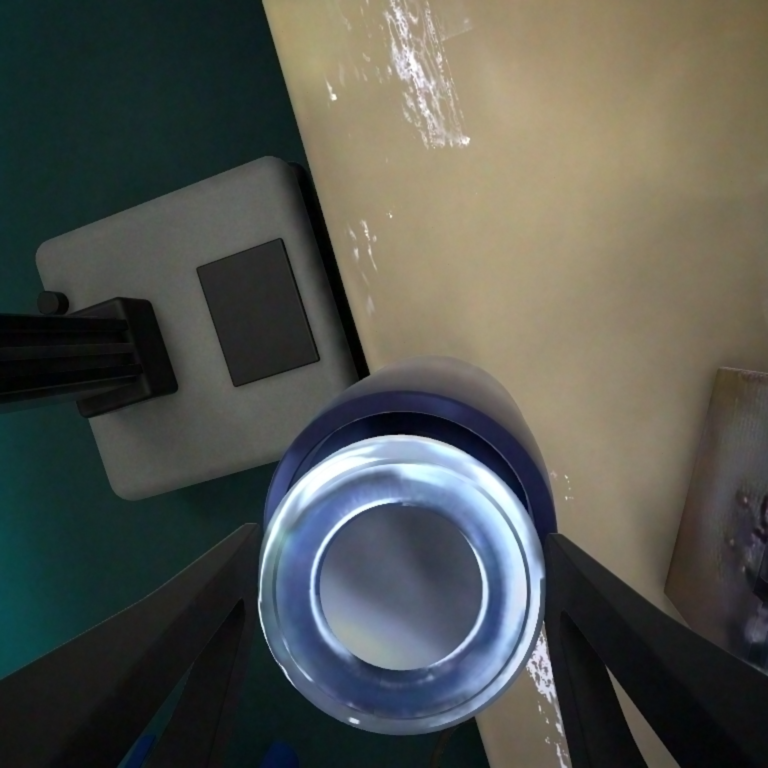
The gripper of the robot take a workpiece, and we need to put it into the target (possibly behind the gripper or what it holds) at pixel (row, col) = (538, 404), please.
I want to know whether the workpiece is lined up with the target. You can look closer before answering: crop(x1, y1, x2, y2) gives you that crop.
crop(160, 270, 610, 720)
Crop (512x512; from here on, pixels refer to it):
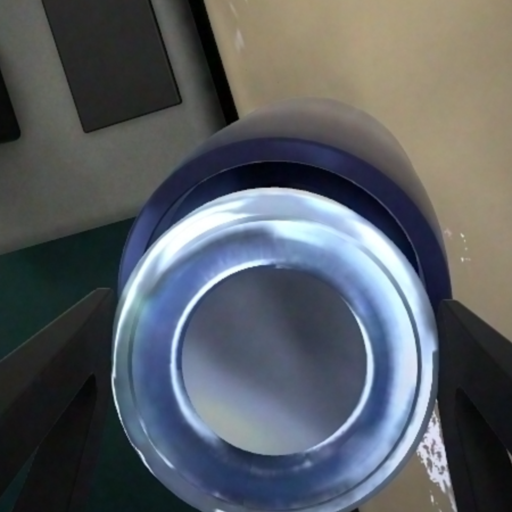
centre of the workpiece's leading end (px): x=273, y=337
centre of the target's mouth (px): x=278, y=305
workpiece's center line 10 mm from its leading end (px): x=273, y=353
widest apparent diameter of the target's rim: 294 px
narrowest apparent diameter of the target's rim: 275 px
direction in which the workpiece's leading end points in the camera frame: [0.02, 0.04, 1.00]
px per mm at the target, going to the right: 4.7
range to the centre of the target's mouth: 13.8 cm
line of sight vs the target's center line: 22.1 deg
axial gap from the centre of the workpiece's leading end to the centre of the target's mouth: 8.3 mm
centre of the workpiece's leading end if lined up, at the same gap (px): x=273, y=320
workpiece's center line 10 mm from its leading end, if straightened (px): x=266, y=360
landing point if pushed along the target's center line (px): x=277, y=320
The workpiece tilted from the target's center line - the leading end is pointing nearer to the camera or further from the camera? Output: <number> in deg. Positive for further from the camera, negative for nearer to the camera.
9.6
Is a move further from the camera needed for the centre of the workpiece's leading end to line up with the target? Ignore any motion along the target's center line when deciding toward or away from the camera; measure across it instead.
no
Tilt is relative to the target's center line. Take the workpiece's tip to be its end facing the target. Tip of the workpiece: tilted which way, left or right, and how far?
4.8° to the left
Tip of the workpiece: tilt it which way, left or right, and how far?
4.8° to the right
